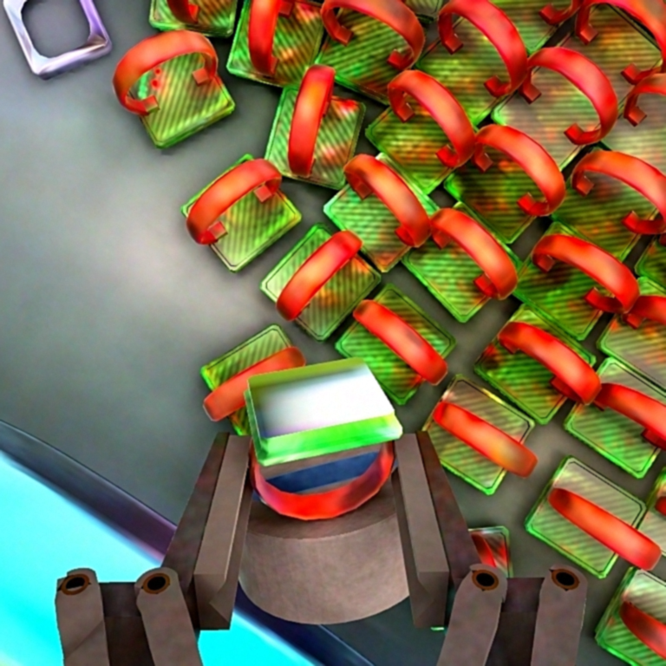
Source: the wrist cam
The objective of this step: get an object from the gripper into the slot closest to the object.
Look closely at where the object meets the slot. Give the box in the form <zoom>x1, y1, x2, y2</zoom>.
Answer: <zoom>170, 310, 510, 650</zoom>
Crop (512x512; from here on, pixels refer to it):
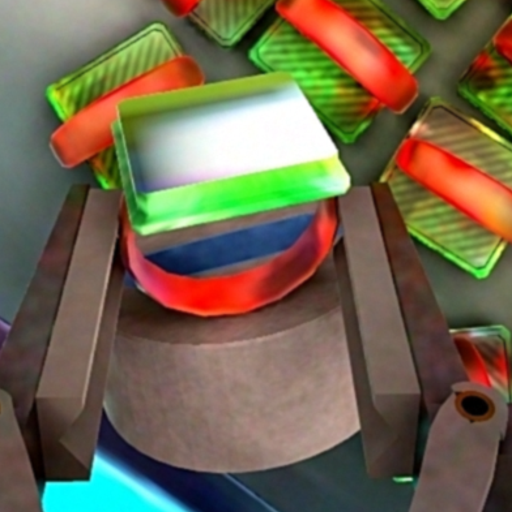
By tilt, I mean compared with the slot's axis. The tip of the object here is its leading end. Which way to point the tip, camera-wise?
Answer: Toward the camera.
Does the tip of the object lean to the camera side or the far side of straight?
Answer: It leans to the far side, by 9°.
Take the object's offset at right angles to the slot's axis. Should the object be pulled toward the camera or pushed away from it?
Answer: pushed
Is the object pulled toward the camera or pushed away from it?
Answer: pulled
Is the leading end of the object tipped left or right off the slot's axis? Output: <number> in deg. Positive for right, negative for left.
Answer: -3
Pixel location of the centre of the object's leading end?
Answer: [237, 299]
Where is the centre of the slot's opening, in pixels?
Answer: [233, 247]
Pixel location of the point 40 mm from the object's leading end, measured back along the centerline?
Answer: [223, 156]
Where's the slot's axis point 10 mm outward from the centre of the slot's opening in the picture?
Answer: [227, 213]
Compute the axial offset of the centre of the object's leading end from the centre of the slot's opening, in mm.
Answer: 1 mm
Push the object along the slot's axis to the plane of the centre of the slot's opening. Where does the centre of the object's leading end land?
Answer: [238, 303]
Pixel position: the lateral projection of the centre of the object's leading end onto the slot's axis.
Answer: [232, 243]
